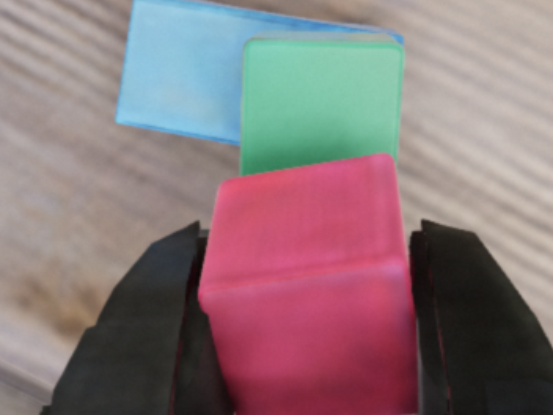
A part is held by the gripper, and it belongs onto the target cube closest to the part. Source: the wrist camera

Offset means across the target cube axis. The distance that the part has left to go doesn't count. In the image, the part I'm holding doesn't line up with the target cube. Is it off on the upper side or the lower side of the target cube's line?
lower

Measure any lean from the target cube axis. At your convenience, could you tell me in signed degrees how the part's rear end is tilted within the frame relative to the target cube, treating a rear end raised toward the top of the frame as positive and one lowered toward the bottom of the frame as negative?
-20°

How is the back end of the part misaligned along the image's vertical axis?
Tilted down

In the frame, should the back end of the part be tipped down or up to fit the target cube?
up

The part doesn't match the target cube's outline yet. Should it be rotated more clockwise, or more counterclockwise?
It should be rotated more clockwise.

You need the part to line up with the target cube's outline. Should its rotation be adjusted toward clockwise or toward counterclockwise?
It should be adjusted toward clockwise.

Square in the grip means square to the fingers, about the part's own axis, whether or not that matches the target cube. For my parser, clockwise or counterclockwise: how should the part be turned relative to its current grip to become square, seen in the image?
clockwise
